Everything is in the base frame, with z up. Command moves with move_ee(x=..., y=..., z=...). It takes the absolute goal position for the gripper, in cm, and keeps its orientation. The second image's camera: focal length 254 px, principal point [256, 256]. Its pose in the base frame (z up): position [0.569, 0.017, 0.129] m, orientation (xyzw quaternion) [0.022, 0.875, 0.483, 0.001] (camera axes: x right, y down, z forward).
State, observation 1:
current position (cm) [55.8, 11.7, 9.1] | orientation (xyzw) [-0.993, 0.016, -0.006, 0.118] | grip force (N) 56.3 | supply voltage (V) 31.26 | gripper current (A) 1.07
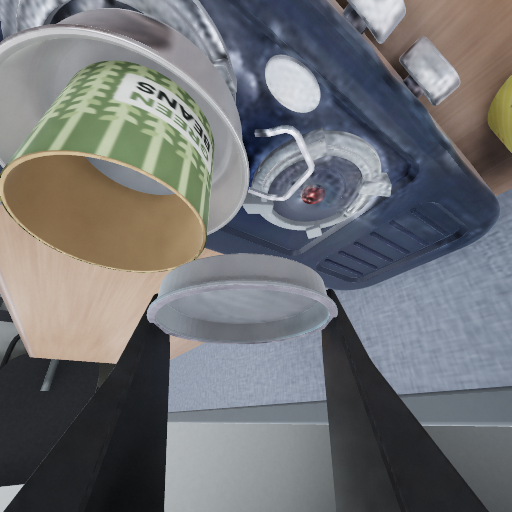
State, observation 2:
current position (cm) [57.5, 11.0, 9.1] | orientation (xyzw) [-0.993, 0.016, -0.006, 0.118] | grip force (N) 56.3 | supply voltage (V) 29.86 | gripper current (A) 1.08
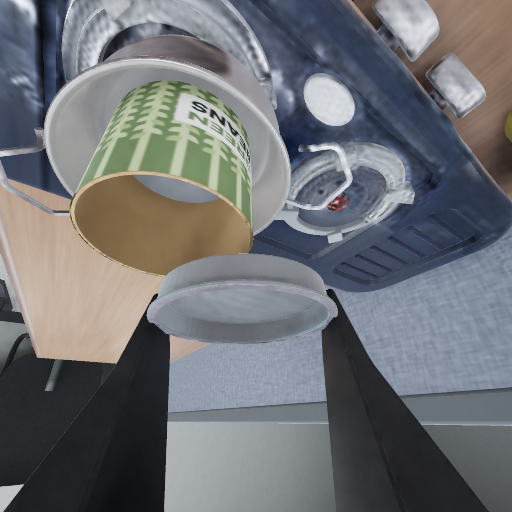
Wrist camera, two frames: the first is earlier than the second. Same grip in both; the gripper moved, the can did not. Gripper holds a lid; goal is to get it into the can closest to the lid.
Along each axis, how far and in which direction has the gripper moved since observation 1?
[1.7, -0.7, 0.0]
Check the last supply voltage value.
29.86 V
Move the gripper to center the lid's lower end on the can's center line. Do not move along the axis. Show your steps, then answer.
Now at [57.5, 11.0, 9.1]
Move by [2.7, -1.2, 0.0]
x: 57.5 + 2.7 = 60.2
y: 11.0 - 1.2 = 9.8
z: 9.1 + 0.0 = 9.1
So: move_ee(x=60.2, y=9.8, z=9.1)
